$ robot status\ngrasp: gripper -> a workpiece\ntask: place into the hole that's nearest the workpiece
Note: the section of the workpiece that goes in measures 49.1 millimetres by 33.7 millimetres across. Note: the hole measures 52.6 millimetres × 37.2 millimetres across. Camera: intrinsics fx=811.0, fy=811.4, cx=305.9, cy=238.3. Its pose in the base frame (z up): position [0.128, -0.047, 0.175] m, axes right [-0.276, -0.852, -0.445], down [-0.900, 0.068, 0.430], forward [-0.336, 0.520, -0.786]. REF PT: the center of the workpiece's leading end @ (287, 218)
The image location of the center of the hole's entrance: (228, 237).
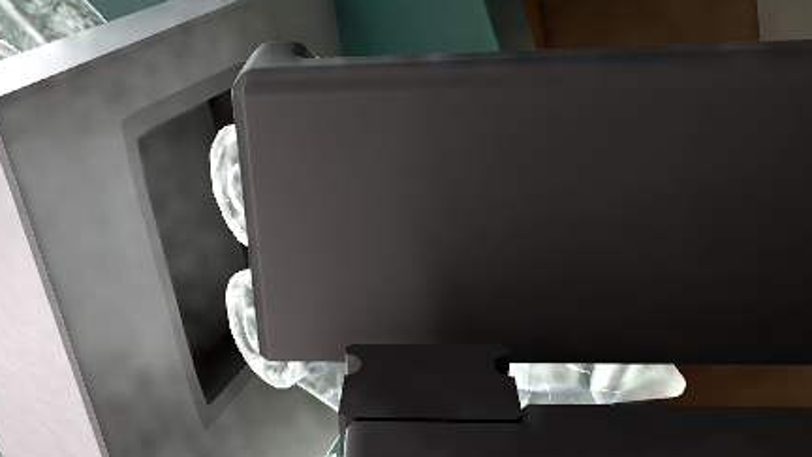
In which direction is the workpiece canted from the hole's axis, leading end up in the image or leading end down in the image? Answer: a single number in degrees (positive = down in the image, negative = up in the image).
-14
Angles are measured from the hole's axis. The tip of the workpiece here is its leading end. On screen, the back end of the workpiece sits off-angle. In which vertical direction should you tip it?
Up
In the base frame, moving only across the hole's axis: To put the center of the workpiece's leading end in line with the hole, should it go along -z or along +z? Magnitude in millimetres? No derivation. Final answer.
8 mm +z
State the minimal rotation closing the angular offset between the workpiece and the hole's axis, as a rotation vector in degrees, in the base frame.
[22, -3, 5]
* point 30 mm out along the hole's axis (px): (374, 245)
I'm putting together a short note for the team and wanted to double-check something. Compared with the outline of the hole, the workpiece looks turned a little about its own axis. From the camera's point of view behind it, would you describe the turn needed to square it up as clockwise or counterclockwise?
Counterclockwise
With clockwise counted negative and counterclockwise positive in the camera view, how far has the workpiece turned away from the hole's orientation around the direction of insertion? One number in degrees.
-3°
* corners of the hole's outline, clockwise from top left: (132, 139), (249, 74), (297, 308), (205, 410)
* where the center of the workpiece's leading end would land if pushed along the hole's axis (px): (247, 216)
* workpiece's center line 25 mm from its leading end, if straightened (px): (410, 222)
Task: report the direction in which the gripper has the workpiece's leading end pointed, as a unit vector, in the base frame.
[0.19, 0.90, -0.38]
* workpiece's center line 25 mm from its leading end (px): (381, 256)
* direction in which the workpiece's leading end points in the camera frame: [-0.65, -0.28, 0.70]
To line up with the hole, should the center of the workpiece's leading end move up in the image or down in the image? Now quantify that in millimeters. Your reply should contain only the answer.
4 mm down
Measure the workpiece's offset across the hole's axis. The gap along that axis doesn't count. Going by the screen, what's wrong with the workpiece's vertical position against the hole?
It's high
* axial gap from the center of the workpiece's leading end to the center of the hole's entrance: 9 mm
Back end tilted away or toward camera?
toward
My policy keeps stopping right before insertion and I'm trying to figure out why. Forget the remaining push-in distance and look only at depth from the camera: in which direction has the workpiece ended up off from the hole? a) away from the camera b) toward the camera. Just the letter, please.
a
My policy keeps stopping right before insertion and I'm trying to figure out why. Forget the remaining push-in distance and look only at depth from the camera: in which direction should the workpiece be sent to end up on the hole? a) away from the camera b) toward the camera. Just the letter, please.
b
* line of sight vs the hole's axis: 56 deg
